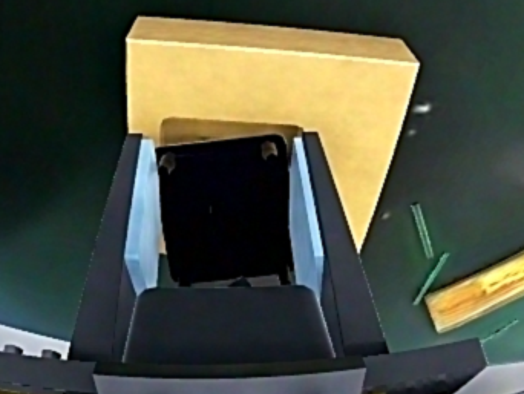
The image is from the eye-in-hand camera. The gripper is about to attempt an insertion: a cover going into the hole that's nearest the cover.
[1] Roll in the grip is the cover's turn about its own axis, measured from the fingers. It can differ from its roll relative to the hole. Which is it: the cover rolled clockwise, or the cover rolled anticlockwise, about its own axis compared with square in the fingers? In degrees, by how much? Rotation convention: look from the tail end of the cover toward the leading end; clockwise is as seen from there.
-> 5.7° anticlockwise
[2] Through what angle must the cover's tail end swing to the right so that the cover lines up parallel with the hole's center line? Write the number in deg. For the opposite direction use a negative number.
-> 0.0
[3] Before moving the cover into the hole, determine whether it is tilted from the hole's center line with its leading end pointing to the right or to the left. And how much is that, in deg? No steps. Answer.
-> 0.0°
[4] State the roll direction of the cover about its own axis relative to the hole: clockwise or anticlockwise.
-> anticlockwise
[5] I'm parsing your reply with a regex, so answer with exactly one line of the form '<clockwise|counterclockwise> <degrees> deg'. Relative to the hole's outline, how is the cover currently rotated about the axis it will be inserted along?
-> counterclockwise 10.9 deg
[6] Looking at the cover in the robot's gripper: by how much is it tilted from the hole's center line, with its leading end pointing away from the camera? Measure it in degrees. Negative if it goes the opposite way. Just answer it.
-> 24.9
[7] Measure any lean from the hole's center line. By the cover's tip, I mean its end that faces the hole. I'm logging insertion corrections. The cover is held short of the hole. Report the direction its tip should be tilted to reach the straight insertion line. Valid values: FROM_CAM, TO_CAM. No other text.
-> TO_CAM
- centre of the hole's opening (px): [227, 183]
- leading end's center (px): [226, 210]
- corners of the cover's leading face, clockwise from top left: [150, 145], [285, 131], [297, 268], [171, 281]
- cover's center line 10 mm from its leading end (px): [225, 221]
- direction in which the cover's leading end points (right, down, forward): [-0.04, -0.07, 1.00]
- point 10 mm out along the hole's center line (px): [227, 204]
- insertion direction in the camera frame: [-0.03, -0.48, 0.87]
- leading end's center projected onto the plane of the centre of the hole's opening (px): [226, 187]
